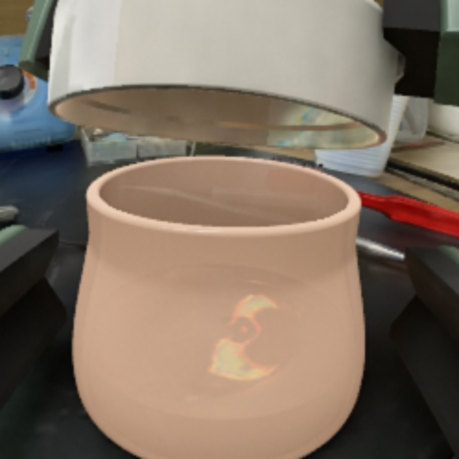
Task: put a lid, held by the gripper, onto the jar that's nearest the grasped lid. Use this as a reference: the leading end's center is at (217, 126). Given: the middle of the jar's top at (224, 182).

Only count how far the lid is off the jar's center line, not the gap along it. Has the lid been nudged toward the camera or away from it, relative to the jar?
Toward it
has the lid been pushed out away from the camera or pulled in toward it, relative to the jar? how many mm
pulled in toward the camera, 2.6 mm
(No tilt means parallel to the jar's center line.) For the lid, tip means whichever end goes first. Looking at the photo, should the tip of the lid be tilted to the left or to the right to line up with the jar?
To the right.
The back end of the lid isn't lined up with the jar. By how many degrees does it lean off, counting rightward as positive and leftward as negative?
+4°
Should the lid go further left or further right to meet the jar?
right
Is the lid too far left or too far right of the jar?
left
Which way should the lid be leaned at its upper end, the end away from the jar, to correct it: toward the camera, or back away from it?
Toward the camera
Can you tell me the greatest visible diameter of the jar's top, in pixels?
273 px
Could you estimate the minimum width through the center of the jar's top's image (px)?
76 px
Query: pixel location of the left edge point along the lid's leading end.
(58, 119)
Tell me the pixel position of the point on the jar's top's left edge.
(90, 181)
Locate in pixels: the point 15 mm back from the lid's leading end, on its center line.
(225, 44)
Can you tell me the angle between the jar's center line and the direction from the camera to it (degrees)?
75 degrees
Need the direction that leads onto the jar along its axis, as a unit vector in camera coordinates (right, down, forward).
[-0.03, 0.88, 0.47]
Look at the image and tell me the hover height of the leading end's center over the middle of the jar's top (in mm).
10.6 mm
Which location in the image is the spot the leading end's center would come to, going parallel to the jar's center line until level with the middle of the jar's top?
(215, 186)
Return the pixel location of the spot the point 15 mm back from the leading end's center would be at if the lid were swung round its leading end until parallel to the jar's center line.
(219, 39)
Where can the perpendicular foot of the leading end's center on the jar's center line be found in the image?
(226, 125)
